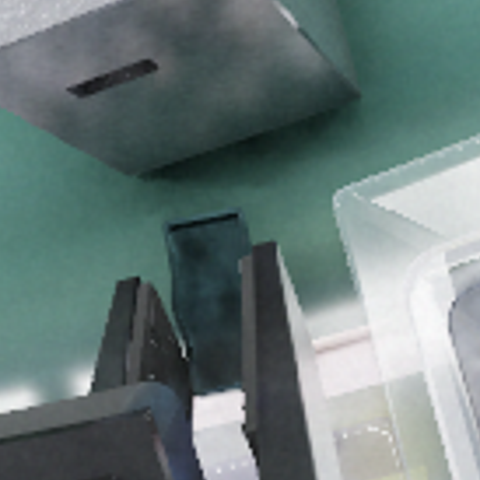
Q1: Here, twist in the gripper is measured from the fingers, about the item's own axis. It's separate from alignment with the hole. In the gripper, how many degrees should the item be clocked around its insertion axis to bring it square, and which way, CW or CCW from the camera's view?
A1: 13° CCW
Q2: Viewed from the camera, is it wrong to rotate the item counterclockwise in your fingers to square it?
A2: No
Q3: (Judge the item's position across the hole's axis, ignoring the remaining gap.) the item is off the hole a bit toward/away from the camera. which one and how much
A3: away, 18 mm
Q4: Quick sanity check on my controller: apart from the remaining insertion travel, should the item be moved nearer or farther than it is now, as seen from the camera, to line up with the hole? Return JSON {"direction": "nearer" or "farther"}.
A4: {"direction": "nearer"}
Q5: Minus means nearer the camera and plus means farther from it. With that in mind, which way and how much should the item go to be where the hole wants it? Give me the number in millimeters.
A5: -18 mm
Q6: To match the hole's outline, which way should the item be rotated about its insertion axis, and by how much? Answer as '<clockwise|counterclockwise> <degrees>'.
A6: counterclockwise 22
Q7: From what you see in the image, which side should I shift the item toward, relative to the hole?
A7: The left
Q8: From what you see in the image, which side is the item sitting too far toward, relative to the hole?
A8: The right
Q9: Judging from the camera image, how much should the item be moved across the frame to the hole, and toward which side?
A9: 12 mm toward the left
